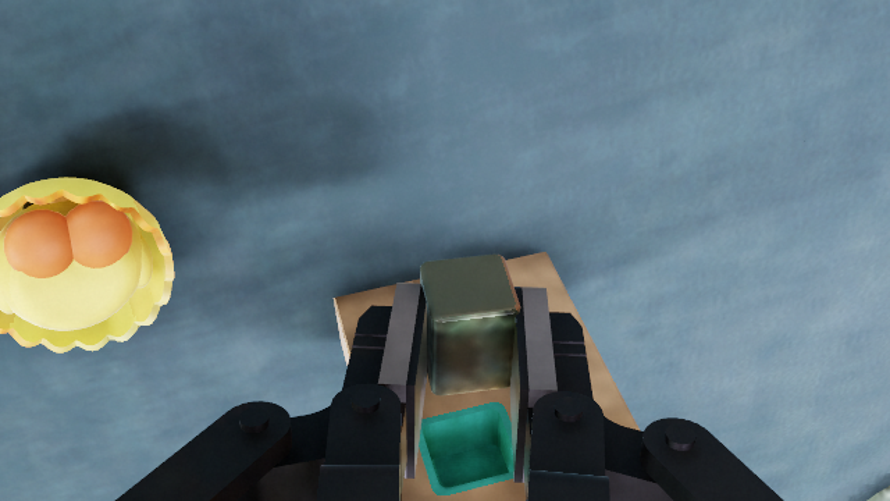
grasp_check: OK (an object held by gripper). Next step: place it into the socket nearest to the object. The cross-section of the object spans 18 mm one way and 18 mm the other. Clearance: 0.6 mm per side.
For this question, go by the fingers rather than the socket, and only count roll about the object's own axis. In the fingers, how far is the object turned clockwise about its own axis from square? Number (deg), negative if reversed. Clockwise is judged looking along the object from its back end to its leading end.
-12.2
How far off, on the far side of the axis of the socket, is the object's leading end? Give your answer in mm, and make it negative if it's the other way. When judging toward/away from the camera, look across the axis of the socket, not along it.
0.4
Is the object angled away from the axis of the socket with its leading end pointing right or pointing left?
Left
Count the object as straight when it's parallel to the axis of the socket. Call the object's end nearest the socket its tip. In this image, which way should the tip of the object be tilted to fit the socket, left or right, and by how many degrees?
Right, 3.3 degrees
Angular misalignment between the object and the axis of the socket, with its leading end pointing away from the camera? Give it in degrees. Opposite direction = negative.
-0.9
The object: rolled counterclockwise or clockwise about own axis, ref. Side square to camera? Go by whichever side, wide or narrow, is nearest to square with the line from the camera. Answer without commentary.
Counterclockwise
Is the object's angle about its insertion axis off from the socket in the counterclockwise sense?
No.
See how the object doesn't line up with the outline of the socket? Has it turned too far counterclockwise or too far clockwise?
clockwise
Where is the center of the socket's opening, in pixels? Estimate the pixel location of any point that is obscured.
(469,447)
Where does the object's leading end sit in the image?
(466,362)
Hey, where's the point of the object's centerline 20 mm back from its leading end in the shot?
(468,294)
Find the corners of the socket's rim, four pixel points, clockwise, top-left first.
(420,425), (496,407), (521,469), (440,489)
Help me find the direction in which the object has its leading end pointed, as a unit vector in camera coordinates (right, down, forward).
[-0.01, 0.76, 0.65]
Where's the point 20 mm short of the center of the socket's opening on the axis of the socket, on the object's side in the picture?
(466,390)
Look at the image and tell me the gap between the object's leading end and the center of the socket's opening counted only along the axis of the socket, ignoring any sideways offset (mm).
28.5 mm
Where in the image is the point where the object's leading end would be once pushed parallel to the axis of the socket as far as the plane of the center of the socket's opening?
(471,445)
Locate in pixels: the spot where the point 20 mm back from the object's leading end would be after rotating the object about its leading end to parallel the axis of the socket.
(463,296)
